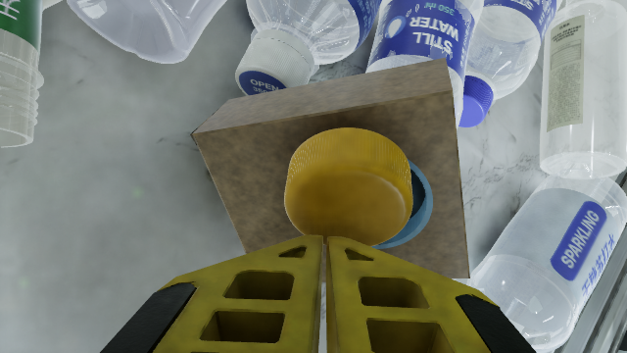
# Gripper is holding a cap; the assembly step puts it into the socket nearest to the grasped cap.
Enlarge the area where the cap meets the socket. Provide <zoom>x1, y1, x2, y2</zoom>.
<zoom>160, 0, 500, 340</zoom>
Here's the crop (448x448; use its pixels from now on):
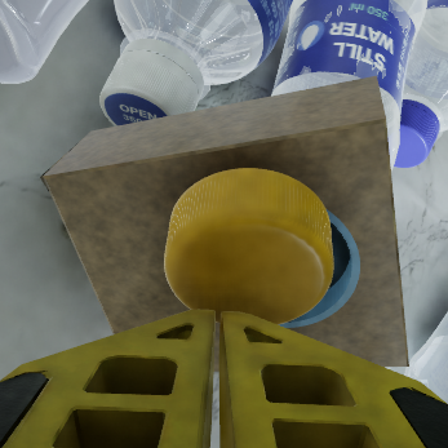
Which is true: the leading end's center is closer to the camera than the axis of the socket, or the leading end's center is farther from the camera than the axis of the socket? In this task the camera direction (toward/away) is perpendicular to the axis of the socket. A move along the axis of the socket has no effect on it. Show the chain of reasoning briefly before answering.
Leading end at (248, 232), socket at (274, 265)
Gap along the axis ≈ 10.1 mm
Pushed straight in, it lands at (255, 207)
Its miss has a component of 53.4 px closer to the camera
Scale that way ≈ 3.94 px/mm
Offset = 53.4 / 3.94 = 13.6 mm
Answer: Closer
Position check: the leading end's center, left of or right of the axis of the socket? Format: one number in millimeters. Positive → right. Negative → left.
-6.5
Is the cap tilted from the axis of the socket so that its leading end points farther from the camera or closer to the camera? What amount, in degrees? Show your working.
Leading end at (248, 232)
10 mm back along its center line: (247, 270)
If it were straight, that would be at (240, 262)
The difference has a component of 7.0 px farther from the camera
At about 4.58 px/mm, that's 7.0 / 4.58 = 1.5 mm
Its tail end leans asin(1.5 / 10) = 9° that way, so its leading end points closer to the camera
Answer: 9 degrees closer
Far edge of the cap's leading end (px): (237, 285)
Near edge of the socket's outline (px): (289, 201)
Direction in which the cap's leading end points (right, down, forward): [0.09, -0.67, 0.74]
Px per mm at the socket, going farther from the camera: 3.7
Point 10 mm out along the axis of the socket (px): (269, 294)
